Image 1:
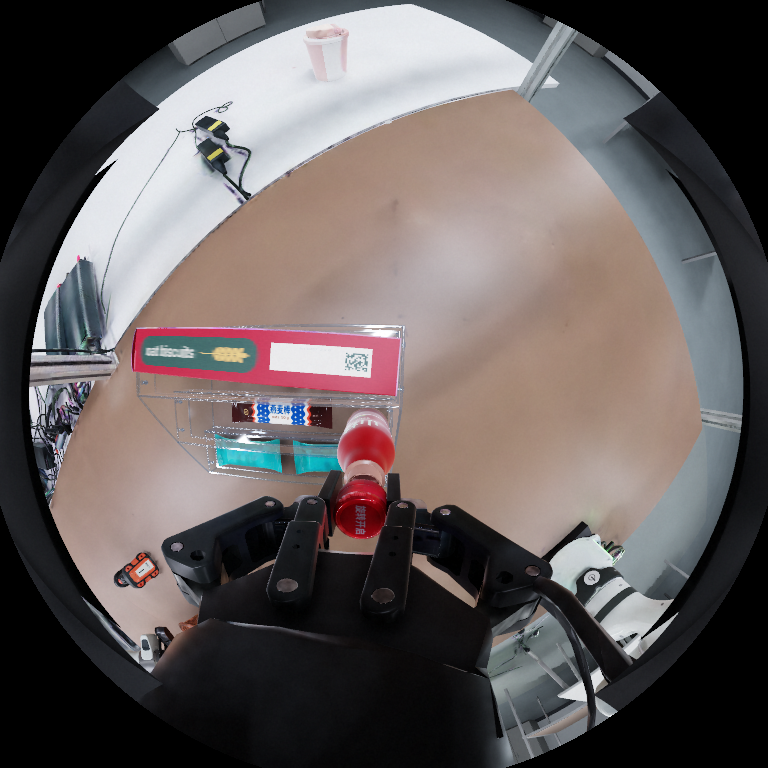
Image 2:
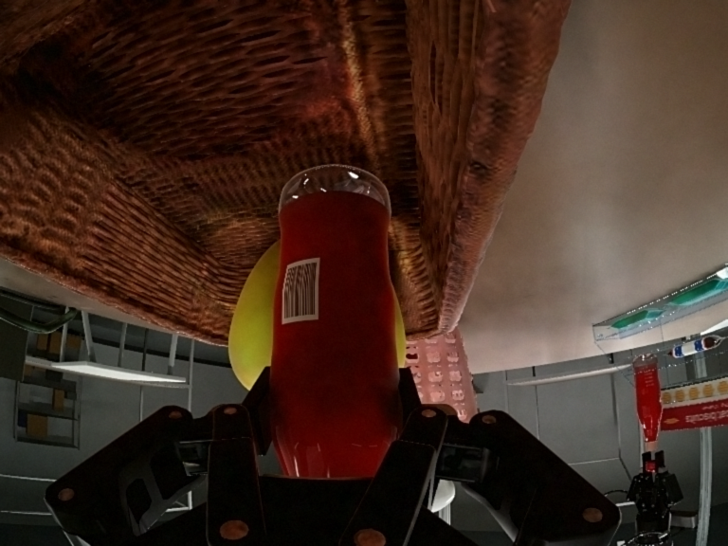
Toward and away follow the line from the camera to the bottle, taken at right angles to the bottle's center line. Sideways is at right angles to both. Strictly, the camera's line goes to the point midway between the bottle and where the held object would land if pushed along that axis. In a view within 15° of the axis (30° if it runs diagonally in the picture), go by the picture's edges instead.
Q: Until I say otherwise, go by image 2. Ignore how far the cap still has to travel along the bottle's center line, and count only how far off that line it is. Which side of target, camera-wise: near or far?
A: Far.
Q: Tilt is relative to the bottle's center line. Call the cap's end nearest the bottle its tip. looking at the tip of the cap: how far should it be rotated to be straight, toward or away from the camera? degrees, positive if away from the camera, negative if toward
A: -3°
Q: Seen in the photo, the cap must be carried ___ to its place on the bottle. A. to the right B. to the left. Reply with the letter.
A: B
